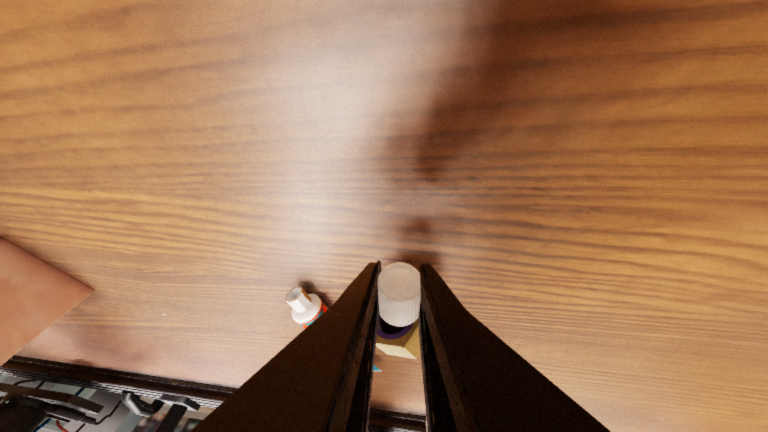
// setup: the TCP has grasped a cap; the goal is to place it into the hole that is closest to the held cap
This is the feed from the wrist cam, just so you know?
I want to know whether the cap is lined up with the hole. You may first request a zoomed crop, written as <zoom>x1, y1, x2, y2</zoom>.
<zoom>340, 250, 490, 400</zoom>
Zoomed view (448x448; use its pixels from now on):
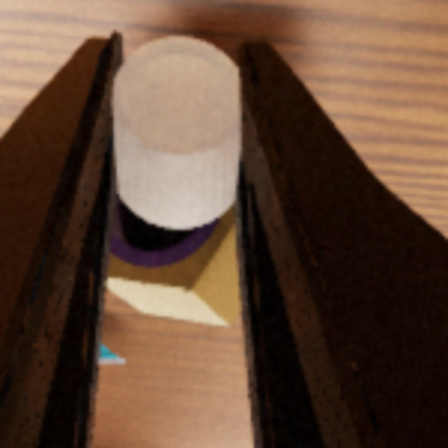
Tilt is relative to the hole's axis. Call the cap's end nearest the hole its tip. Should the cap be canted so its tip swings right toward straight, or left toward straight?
Right
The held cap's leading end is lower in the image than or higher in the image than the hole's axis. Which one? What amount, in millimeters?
3.8 mm lower
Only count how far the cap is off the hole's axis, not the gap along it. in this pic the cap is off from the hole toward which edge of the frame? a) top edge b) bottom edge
b
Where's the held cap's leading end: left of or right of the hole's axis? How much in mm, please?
8.8 mm right
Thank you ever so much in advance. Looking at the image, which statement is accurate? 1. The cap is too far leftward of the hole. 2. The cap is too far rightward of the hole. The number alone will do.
2
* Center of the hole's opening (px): (154, 187)
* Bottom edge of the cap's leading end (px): (180, 231)
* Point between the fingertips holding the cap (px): (175, 75)
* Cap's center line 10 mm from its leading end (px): (178, 123)
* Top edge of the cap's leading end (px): (174, 100)
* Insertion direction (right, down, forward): [0.30, 0.63, 0.72]
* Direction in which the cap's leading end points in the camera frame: [0.03, 0.72, 0.69]
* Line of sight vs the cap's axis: 26 degrees
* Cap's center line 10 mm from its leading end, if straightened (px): (156, 131)
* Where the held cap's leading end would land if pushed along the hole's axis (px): (210, 207)
